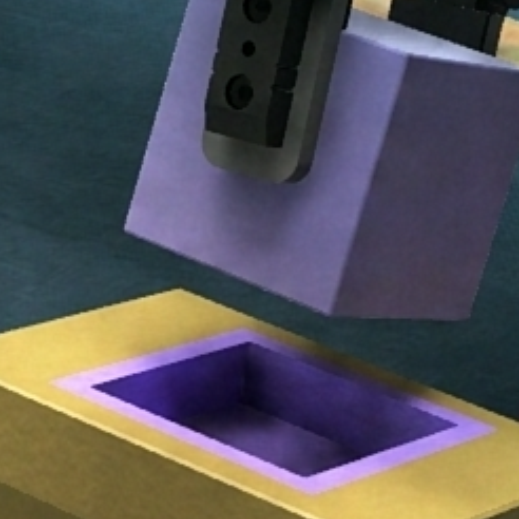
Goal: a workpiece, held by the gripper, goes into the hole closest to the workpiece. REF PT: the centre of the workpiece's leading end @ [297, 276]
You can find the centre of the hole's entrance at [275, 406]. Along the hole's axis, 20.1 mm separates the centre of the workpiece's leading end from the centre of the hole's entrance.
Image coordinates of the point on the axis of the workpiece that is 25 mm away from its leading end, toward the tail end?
[334, 152]
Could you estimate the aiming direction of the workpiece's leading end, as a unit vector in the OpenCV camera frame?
[-0.27, 0.94, 0.20]
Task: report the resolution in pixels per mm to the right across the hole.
5.3
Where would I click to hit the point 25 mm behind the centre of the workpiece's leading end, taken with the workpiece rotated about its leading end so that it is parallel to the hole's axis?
[318, 153]
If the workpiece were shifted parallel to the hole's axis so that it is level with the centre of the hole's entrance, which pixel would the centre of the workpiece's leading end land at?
[279, 374]
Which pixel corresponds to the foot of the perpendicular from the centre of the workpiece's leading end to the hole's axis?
[293, 306]
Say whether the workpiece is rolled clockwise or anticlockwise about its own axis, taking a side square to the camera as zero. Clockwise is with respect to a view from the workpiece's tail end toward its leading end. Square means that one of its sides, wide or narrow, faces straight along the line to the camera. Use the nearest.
clockwise
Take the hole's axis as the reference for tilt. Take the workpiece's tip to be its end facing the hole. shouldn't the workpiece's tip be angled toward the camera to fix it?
no
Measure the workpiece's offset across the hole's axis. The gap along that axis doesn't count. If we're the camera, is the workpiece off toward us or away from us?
away from us
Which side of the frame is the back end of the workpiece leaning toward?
Right
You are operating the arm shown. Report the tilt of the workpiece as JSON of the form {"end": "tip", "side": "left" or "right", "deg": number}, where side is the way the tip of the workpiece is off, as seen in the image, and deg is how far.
{"end": "tip", "side": "left", "deg": 7}
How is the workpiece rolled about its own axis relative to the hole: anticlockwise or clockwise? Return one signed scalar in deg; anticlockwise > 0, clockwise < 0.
-1
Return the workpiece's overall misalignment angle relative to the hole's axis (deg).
10°
